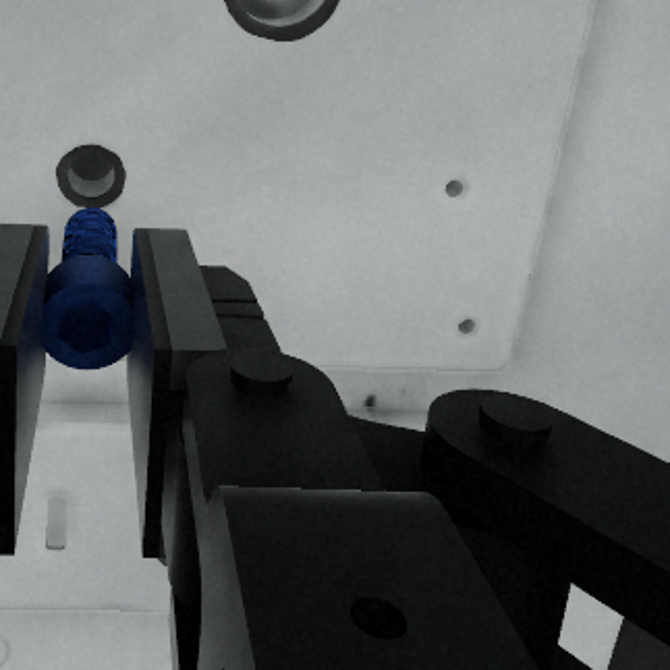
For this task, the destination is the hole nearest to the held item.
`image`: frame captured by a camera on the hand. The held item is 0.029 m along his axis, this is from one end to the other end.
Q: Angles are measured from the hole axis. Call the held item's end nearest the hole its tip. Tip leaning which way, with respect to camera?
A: Toward the camera.
